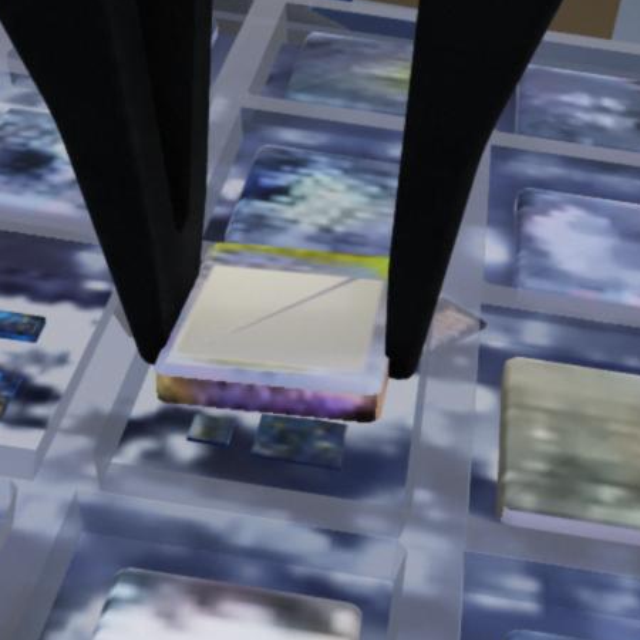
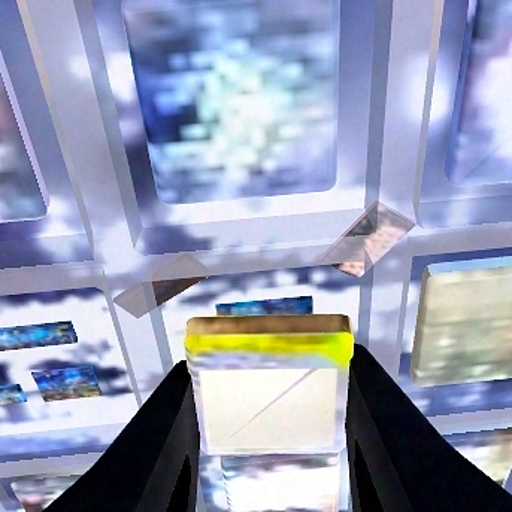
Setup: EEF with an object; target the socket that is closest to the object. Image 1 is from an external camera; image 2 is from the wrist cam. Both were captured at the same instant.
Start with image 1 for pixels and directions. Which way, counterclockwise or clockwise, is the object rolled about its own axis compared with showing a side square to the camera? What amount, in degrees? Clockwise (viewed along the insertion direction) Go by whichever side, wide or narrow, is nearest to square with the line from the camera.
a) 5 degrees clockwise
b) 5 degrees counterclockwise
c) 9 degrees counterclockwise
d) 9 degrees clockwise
d
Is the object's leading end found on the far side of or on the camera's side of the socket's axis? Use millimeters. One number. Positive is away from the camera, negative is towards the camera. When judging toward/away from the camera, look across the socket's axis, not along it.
+0.6
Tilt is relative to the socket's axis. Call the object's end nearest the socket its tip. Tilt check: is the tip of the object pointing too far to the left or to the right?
right
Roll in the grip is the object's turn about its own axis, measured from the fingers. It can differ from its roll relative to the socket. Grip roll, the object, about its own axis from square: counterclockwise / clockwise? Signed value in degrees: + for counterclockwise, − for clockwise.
0
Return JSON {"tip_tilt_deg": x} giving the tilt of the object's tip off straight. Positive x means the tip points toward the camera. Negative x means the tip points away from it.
{"tip_tilt_deg": 2}
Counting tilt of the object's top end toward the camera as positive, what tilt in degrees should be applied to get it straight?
2°
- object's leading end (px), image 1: (288, 345)
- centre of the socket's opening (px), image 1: (281, 369)
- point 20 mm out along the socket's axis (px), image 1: (294, 225)
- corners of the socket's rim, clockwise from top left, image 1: (176, 256), (437, 296), (412, 509), (88, 458)
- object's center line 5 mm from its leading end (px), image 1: (288, 310)
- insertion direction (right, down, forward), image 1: [-0.10, 0.76, 0.65]
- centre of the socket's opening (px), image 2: (266, 362)
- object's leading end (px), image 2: (271, 375)
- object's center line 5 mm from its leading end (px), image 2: (271, 401)
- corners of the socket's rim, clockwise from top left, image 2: (141, 281), (375, 259), (362, 423), (180, 443)
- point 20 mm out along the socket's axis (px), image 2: (276, 474)
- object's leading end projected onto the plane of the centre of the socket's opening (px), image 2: (269, 359)
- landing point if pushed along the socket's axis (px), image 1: (286, 367)
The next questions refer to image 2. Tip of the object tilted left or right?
Right
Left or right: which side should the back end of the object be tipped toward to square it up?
Right
